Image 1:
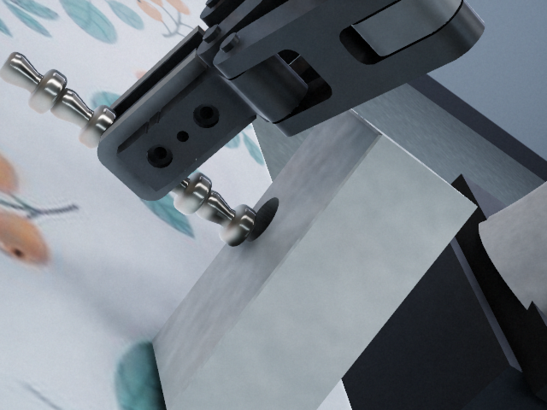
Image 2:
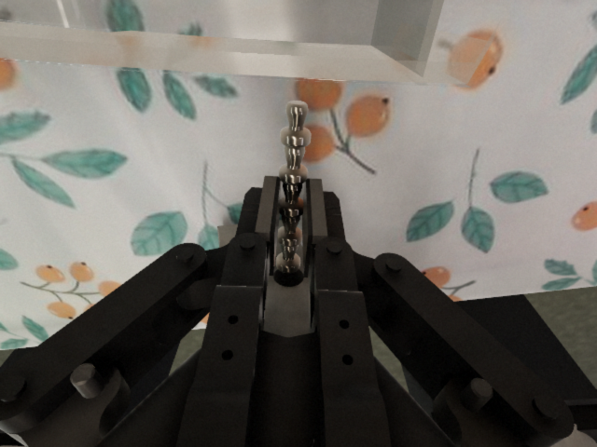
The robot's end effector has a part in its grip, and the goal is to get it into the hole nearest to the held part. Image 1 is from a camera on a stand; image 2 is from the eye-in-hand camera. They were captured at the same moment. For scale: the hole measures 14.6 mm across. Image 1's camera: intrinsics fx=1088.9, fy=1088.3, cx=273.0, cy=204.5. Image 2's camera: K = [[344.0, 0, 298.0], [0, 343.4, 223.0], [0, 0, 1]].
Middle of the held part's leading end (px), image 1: (246, 230)
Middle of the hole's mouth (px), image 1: (262, 219)
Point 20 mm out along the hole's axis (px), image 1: (204, 179)
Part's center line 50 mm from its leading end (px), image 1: (97, 127)
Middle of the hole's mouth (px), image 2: (288, 276)
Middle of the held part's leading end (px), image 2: (287, 266)
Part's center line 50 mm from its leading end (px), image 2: (293, 173)
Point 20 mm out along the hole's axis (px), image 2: (290, 242)
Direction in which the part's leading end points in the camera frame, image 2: [-0.06, 0.83, 0.55]
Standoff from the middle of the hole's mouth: 1.4 mm
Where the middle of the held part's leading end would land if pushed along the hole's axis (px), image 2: (287, 268)
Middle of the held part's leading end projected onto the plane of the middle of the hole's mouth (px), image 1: (250, 233)
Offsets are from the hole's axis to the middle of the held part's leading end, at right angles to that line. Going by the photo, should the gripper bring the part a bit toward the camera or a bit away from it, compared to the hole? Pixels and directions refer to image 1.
A bit toward the camera, 1.6 mm.
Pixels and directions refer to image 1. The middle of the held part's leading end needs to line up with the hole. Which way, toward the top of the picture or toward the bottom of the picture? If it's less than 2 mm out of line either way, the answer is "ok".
Up
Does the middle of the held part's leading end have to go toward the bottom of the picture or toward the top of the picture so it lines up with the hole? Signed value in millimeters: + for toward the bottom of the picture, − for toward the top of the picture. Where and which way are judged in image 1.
-5.1
